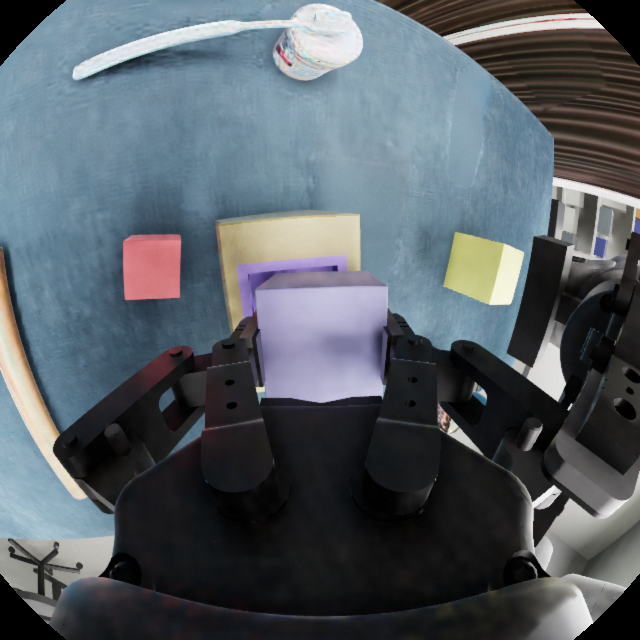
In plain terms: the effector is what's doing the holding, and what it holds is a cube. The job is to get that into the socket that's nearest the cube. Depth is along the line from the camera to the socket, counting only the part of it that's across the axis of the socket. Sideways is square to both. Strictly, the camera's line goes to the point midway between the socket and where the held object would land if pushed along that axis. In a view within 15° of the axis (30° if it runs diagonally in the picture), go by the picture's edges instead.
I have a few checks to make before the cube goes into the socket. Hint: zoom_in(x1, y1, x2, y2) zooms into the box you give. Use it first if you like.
zoom_in(200, 230, 420, 450)
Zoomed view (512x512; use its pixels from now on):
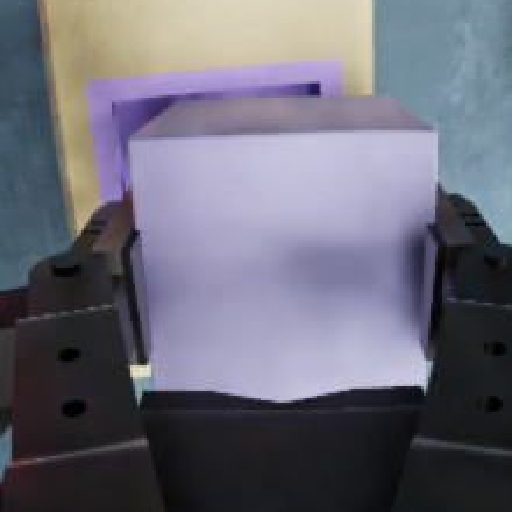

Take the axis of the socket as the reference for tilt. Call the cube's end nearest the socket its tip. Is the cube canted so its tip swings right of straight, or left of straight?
Right

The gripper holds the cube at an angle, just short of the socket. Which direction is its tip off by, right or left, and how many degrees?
Right, 8.7 degrees

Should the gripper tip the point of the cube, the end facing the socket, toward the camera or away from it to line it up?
Toward the camera

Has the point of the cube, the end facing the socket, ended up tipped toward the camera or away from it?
Away from it

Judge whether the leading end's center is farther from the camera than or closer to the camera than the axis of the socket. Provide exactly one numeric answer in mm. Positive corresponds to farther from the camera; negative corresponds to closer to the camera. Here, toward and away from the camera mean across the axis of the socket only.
5.2

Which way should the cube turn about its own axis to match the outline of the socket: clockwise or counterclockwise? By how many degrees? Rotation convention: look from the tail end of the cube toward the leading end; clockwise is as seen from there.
1.5 deg counterclockwise

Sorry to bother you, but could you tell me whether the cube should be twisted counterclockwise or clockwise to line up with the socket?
Counterclockwise
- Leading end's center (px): [285, 200]
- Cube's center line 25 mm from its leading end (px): [285, 233]
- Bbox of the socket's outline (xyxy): [111, 81, 324, 290]
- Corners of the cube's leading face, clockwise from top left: [176, 100], [390, 95], [386, 293], [189, 297]
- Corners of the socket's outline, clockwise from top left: [111, 101], [320, 81], [324, 266], [137, 290]
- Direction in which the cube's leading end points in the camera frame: [0.01, -0.28, 0.96]
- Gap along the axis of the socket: 10.0 mm
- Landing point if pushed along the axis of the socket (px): [277, 186]
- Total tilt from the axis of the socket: 13.6 deg
